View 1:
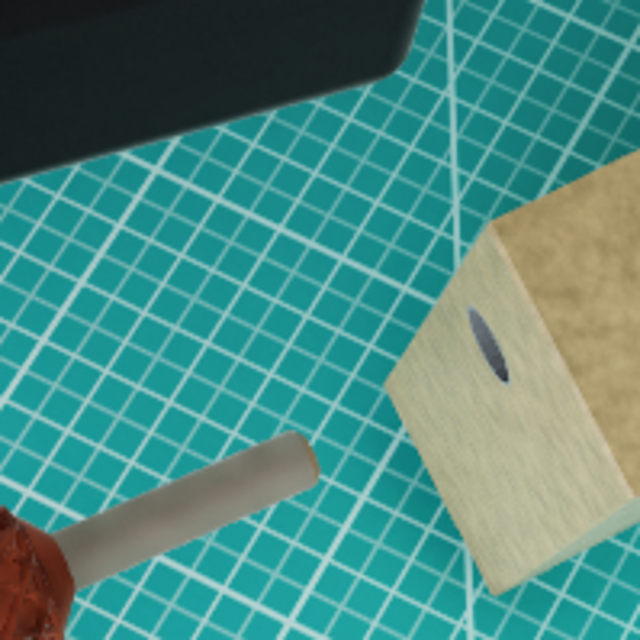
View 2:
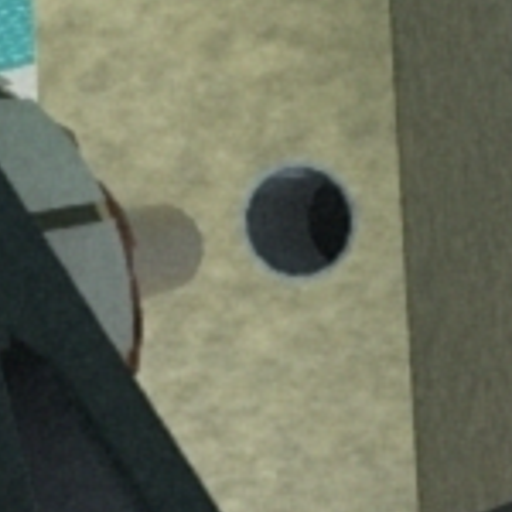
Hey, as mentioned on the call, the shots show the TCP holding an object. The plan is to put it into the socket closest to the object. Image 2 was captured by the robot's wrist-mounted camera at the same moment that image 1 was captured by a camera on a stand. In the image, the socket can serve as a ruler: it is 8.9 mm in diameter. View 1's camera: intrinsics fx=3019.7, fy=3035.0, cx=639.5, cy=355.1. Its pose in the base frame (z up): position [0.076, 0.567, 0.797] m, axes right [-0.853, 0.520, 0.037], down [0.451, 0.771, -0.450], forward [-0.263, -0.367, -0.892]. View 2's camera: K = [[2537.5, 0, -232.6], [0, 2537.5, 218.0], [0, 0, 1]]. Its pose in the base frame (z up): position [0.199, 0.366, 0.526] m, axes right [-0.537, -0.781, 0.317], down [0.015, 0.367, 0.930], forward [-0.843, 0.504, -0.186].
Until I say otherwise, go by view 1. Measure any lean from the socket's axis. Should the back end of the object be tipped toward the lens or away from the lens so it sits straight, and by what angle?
Away from the lens, 3°
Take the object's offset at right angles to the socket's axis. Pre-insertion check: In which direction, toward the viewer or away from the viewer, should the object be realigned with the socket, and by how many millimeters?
Away from the viewer, 1.8 mm
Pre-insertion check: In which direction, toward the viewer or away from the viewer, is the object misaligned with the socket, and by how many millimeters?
Toward the viewer, 1.8 mm
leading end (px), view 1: (310, 454)
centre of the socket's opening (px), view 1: (488, 345)
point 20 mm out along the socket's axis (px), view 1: (326, 426)
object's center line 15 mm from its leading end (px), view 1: (181, 511)
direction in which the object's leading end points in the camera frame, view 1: [0.87, -0.38, 0.31]
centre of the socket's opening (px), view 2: (298, 221)
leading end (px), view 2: (164, 246)
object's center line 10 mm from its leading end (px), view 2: (116, 257)
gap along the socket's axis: 23.2 mm
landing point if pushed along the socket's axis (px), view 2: (274, 241)
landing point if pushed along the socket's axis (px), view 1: (499, 360)
